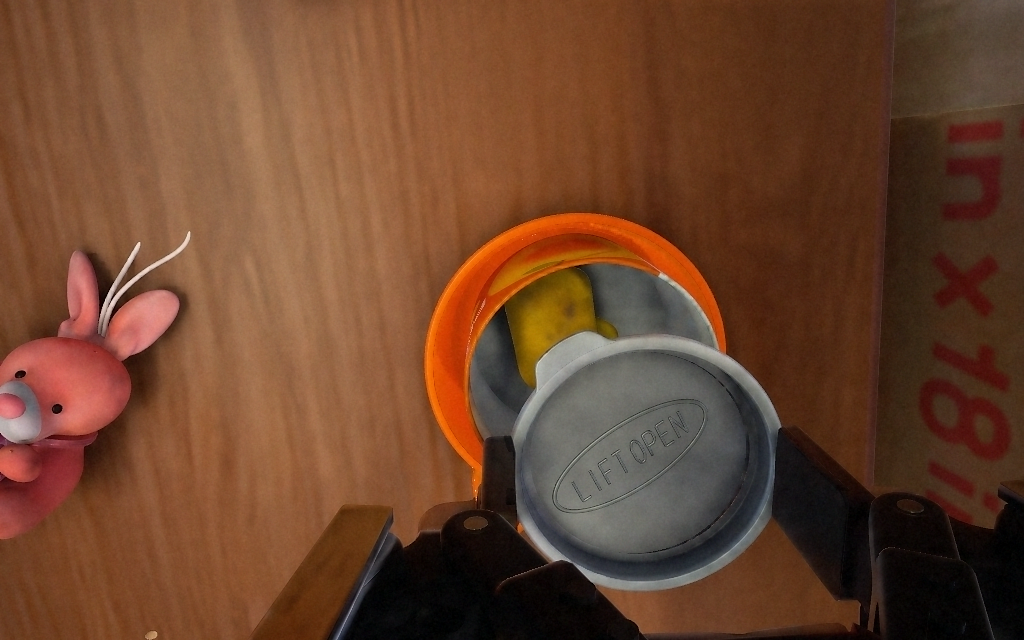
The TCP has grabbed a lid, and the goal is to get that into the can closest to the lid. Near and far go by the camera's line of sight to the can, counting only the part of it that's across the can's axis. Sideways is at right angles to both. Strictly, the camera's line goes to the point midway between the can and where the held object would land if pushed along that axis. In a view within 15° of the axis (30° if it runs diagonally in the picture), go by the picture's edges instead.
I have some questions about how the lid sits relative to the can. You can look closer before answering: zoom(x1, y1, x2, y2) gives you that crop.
zoom(360, 40, 960, 640)
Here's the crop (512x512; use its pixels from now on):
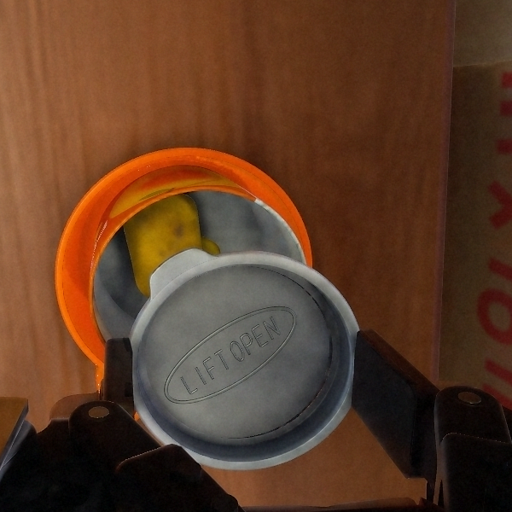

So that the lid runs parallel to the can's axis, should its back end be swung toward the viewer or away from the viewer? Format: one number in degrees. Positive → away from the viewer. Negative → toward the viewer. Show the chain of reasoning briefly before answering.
If it were straight, the lid would be seen about 28° from end-on
It's seen about 27° from end-on
Its back end leans 28 - 27 = 1° toward the viewer, so its leading end points away from the viewer
Answer: 1

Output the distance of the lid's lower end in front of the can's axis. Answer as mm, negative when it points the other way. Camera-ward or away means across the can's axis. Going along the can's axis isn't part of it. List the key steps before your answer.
Leading end at x=237, y=353, can at x=199, y=295
Gap along the axis ≈ 2.0 mm
Pushed straight in, it lands at x=236, y=350
Its miss has a component of 65.8 px away from the viewer
Scale that way ≈ 3.17 px/mm
Offset = 65.8 / 3.17 = 20.8 mm
Answer: -20.8
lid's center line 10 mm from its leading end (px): x=244, y=368
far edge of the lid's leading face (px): x=277, y=435
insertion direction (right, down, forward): [-0.03, -0.23, 0.97]
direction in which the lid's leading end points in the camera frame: [-0.02, -0.23, 0.97]
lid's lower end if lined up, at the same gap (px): x=200, y=297
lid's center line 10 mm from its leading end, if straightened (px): x=245, y=368
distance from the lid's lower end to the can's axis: 20.9 mm
